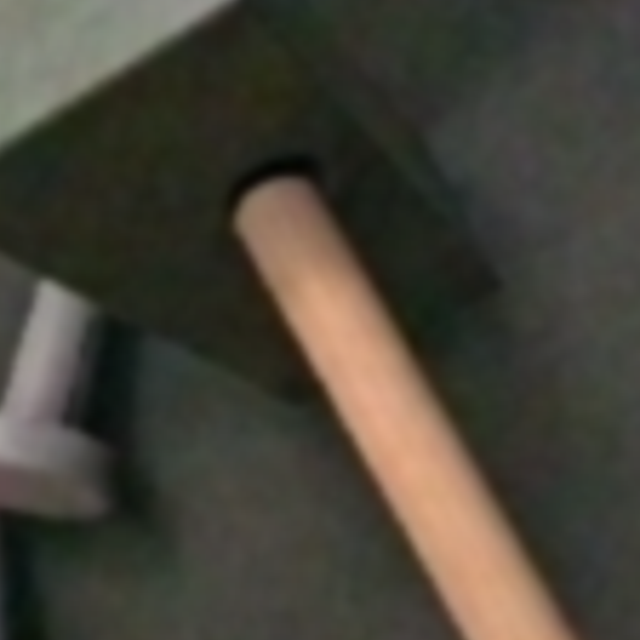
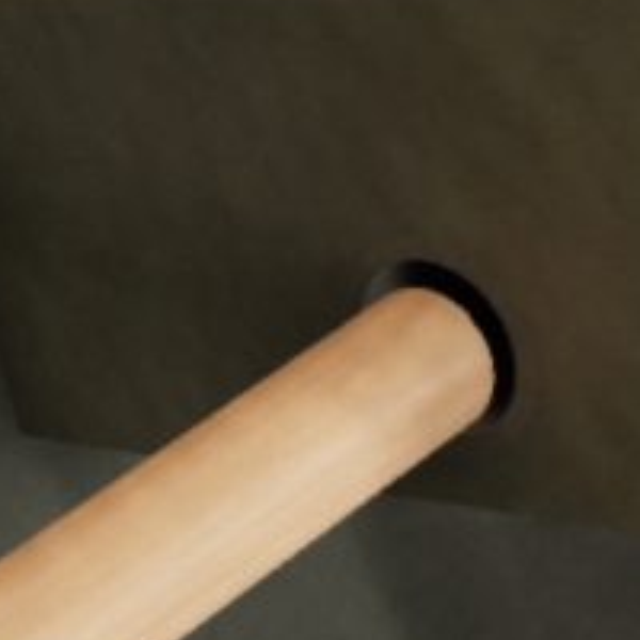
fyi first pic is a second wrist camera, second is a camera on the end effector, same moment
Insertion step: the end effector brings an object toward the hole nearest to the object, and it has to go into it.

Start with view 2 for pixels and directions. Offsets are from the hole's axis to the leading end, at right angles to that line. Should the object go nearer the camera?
No
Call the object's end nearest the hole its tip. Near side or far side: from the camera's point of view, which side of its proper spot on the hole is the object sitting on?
Near side
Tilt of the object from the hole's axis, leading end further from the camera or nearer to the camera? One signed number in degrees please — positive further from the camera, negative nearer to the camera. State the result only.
-3
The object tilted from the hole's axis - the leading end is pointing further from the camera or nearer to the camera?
Nearer
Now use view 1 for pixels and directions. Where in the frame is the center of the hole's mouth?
(282, 194)
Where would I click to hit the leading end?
(274, 201)
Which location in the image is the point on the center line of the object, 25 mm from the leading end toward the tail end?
(349, 333)
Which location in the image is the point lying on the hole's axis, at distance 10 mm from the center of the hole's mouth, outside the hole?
(308, 245)
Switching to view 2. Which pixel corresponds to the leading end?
(441, 350)
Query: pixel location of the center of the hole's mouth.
(436, 349)
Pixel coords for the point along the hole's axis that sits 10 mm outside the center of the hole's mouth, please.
(369, 397)
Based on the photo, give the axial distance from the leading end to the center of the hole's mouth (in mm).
2.0 mm
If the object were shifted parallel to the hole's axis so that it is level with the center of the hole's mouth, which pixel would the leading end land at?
(455, 340)
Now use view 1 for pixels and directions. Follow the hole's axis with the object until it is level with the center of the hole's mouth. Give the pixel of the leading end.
(268, 191)
